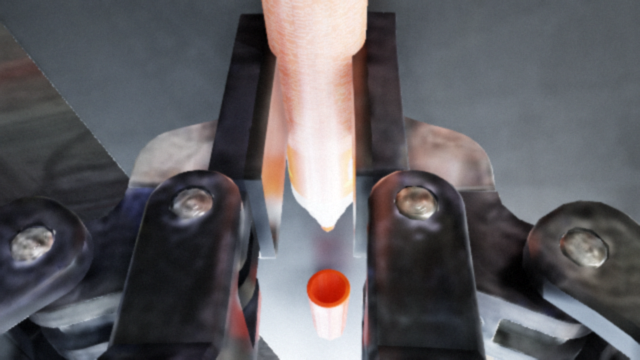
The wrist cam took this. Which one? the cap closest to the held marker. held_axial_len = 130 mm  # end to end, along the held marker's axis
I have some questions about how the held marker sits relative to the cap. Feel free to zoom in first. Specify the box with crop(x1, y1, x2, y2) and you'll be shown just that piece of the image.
crop(250, 130, 480, 360)
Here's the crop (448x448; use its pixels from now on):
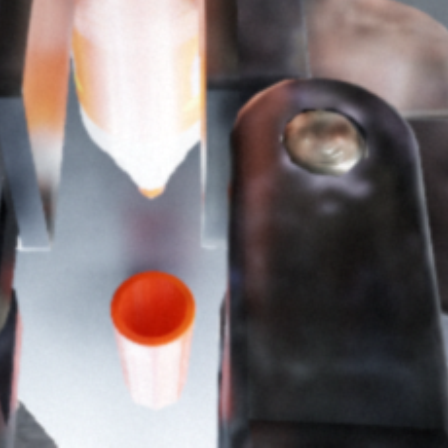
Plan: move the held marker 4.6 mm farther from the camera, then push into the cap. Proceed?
Not yet. Swing the held marker's rear end 10° farther from the camera, pivoting on its leading end. Then make that move, and guide it straight in.
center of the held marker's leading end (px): x=151, y=193
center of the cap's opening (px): x=152, y=307
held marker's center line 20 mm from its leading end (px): x=147, y=125
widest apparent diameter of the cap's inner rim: 68 px
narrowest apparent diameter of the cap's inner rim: 59 px
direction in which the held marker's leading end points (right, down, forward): [0.04, 0.50, 0.87]
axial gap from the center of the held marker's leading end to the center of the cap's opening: 39.2 mm
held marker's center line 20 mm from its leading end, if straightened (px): x=149, y=102
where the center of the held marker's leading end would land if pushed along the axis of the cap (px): x=156, y=331
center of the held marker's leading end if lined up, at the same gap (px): x=148, y=167
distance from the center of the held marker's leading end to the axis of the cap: 4.6 mm
